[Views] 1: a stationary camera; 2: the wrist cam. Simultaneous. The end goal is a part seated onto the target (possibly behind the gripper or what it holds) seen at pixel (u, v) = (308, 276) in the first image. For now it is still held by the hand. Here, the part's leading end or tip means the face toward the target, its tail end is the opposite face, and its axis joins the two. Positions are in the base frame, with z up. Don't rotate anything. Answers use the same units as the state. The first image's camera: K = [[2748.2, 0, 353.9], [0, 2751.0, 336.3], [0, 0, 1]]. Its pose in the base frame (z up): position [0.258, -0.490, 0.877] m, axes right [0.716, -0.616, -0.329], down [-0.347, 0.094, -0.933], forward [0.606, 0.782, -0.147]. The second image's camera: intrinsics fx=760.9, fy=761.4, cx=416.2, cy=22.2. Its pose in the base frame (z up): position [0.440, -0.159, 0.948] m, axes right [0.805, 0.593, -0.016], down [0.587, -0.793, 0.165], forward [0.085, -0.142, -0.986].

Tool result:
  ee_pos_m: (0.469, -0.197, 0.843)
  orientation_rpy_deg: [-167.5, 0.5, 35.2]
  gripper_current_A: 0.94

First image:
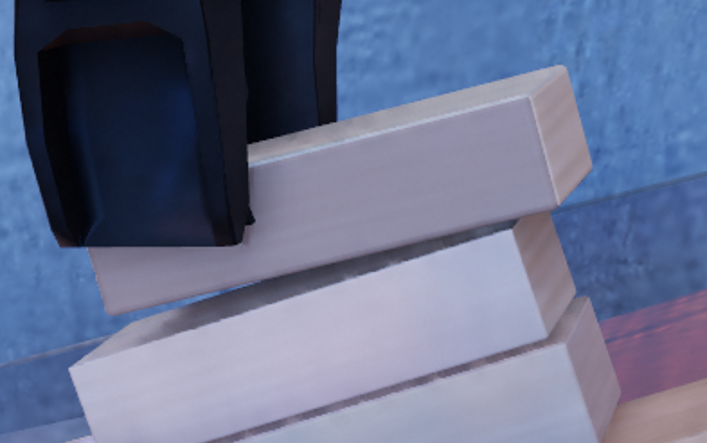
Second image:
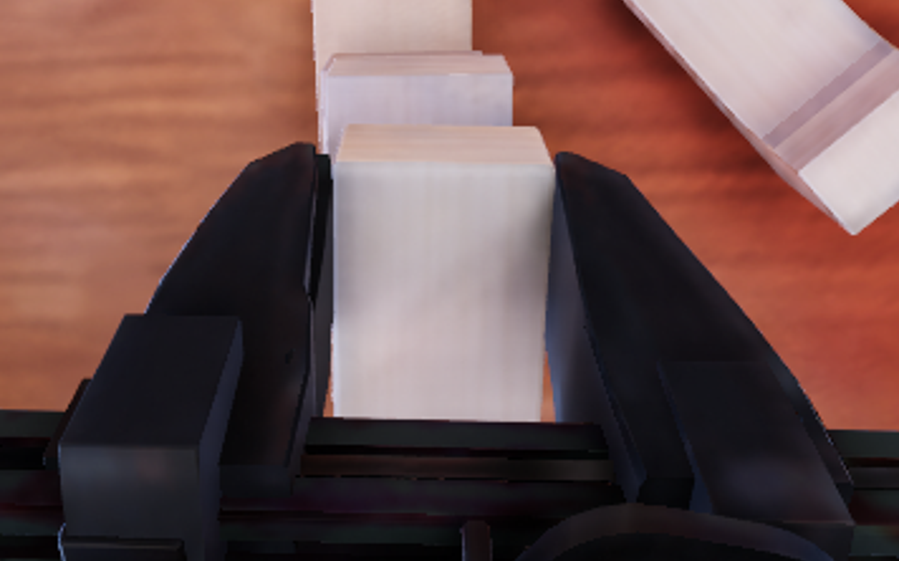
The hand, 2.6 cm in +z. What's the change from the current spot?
(0.000, 0.000, 0.026)
